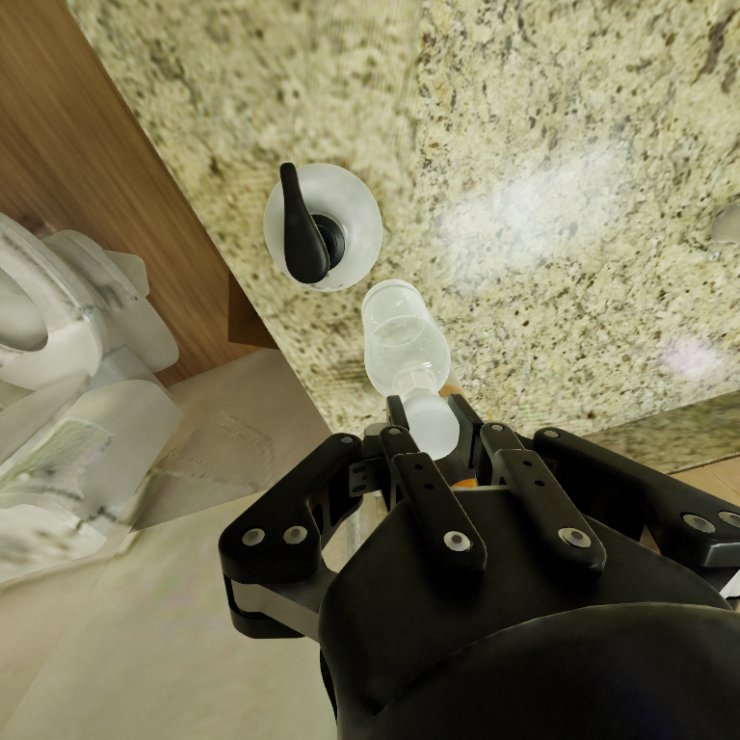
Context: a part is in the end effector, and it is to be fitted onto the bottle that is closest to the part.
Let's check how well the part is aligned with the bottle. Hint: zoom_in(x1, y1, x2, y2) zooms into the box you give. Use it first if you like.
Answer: zoom_in(360, 330, 490, 460)
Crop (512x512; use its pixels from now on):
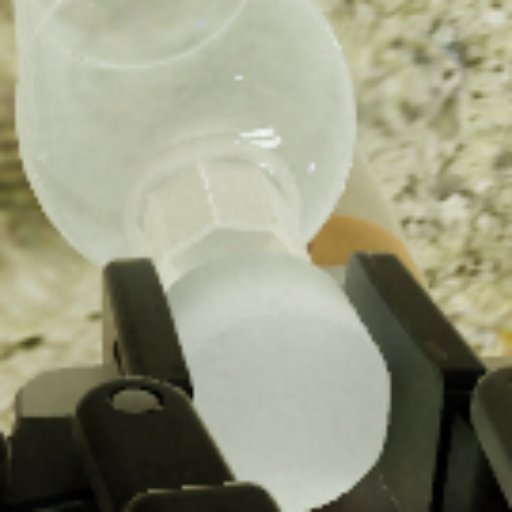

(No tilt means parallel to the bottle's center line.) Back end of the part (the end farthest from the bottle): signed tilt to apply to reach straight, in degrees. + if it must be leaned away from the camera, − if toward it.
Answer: 12°

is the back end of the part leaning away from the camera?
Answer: no
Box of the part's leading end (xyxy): [142, 248, 356, 443]
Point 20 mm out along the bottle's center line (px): [259, 375]
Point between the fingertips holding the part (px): [244, 321]

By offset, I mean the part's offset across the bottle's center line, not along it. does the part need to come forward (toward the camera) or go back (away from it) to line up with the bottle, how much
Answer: back, 1.8 mm
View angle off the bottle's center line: 38°

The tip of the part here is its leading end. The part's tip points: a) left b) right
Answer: a

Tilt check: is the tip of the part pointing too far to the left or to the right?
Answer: left
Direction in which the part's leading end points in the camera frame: [-0.04, -0.32, 0.95]
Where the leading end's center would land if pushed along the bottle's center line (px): [228, 275]
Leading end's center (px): [249, 348]
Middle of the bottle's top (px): [232, 284]
